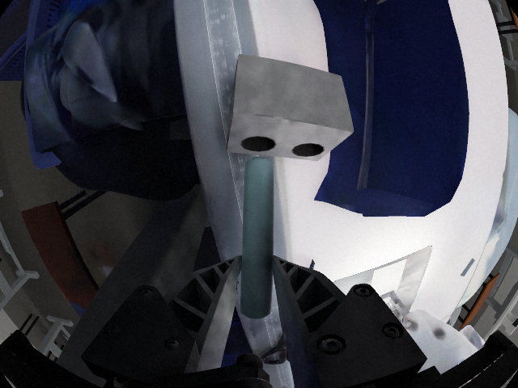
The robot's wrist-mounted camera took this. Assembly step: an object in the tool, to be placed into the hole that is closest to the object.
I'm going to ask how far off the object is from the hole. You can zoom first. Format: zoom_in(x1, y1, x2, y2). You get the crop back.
zoom_in(190, 130, 340, 280)
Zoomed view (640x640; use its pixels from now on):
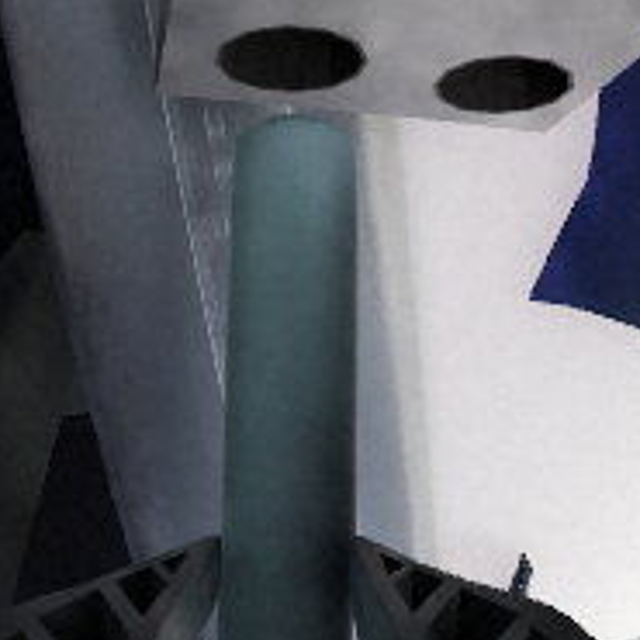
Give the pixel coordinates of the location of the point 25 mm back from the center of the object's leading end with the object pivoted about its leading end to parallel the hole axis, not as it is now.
(294, 301)
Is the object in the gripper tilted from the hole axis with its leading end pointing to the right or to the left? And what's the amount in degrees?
0.8° right
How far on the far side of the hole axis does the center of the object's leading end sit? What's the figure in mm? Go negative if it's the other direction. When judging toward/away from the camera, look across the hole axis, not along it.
4.8
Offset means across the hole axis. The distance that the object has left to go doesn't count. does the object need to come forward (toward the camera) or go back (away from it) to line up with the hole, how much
forward, 4.8 mm
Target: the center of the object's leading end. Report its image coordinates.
(296, 129)
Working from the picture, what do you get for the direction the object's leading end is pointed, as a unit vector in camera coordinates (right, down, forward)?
[0.02, -0.97, 0.23]
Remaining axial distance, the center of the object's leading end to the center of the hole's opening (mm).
8.4 mm
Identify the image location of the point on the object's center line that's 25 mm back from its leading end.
(291, 301)
